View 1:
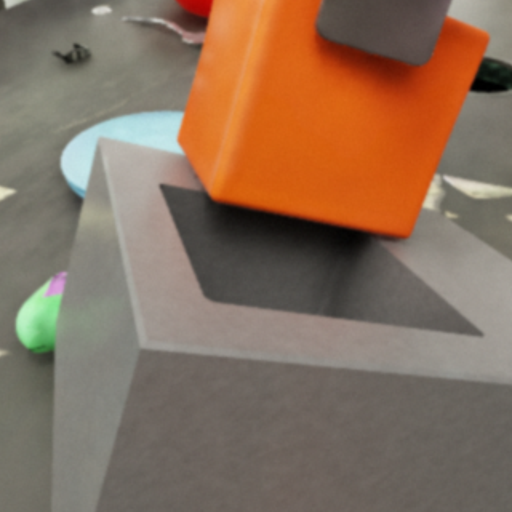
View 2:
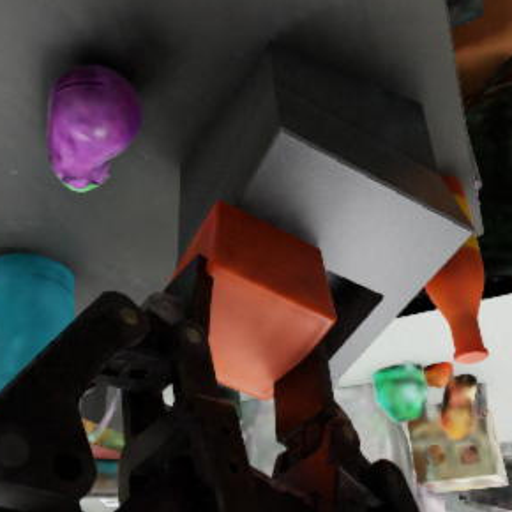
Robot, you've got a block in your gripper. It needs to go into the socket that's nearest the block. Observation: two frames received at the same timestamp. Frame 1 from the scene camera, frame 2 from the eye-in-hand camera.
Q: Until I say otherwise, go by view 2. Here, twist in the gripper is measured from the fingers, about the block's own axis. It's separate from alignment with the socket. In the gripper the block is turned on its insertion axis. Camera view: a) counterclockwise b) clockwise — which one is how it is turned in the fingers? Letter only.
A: a

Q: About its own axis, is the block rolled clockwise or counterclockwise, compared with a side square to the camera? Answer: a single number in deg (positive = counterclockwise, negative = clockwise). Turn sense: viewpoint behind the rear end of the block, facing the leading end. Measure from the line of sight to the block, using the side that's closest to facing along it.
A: -29

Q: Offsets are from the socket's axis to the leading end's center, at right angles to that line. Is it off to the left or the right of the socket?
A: left

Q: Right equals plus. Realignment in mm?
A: 25.6 mm

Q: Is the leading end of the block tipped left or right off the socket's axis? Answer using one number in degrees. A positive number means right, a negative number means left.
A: 1

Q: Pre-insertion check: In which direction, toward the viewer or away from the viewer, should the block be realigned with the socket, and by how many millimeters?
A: Away from the viewer, 28.6 mm

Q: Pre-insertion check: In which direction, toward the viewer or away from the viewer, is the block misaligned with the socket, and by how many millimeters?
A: Toward the viewer, 28.6 mm

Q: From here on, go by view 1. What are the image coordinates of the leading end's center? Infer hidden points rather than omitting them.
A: [281, 187]

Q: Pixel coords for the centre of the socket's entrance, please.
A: [302, 250]

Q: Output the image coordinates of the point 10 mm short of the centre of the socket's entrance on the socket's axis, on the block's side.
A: [320, 198]

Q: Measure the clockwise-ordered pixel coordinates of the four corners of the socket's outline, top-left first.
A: [155, 182], [357, 222], [488, 338], [206, 301]

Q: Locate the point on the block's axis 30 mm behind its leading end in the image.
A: [321, 63]

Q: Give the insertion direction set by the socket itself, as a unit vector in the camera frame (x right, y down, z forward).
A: [-0.29, 0.92, 0.28]

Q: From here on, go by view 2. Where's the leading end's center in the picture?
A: [242, 266]

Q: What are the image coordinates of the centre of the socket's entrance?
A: [308, 313]

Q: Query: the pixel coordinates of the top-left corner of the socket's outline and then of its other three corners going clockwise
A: [289, 252], [385, 296], [324, 366], [235, 330]

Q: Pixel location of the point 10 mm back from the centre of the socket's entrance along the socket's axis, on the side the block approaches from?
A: [310, 328]

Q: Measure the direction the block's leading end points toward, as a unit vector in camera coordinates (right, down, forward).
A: [0.02, -0.63, 0.78]

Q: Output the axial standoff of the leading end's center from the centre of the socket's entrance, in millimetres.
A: 0.7 mm

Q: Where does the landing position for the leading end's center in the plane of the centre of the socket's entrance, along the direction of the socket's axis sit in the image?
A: [242, 265]

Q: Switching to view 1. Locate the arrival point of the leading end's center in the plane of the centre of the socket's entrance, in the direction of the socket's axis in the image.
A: [280, 190]

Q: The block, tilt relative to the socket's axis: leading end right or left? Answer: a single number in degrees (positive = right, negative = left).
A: 0
